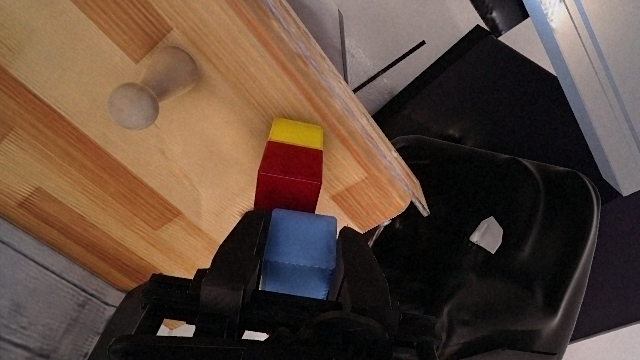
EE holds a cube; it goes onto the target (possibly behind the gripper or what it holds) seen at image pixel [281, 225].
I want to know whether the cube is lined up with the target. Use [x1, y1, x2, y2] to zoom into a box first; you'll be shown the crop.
[200, 130, 410, 340]
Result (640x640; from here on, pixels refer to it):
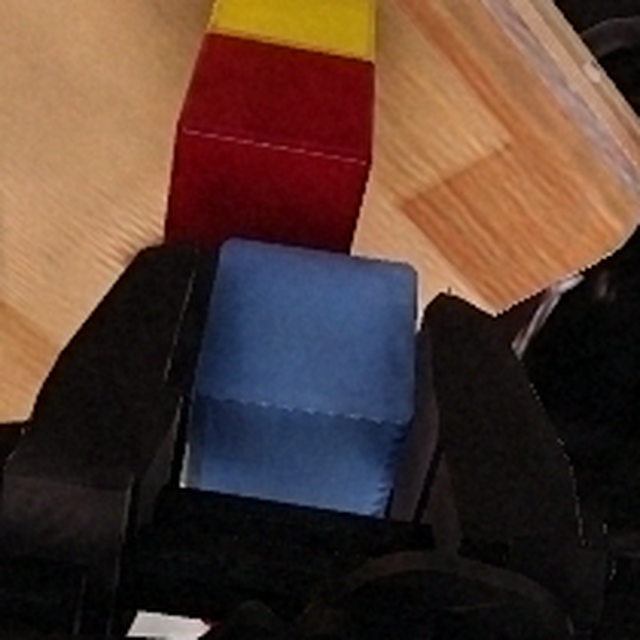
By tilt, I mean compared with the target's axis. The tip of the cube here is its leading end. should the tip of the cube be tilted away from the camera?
yes
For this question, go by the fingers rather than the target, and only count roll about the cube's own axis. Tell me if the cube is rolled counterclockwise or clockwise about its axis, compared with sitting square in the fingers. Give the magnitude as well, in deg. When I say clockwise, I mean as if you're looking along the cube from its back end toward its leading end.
Counterclockwise, 2°
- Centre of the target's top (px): [248, 292]
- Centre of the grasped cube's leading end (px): [310, 310]
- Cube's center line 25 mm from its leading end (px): [294, 445]
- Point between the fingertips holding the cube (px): [310, 332]
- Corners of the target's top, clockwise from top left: [175, 122], [374, 157], [307, 430], [141, 405]
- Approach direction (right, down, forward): [0.02, -0.57, 0.82]
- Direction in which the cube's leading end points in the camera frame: [0.05, -0.67, 0.74]
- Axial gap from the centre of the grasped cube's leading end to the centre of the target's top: 3.9 mm
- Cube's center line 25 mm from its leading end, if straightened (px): [299, 431]
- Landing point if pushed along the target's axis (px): [311, 294]
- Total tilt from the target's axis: 8°
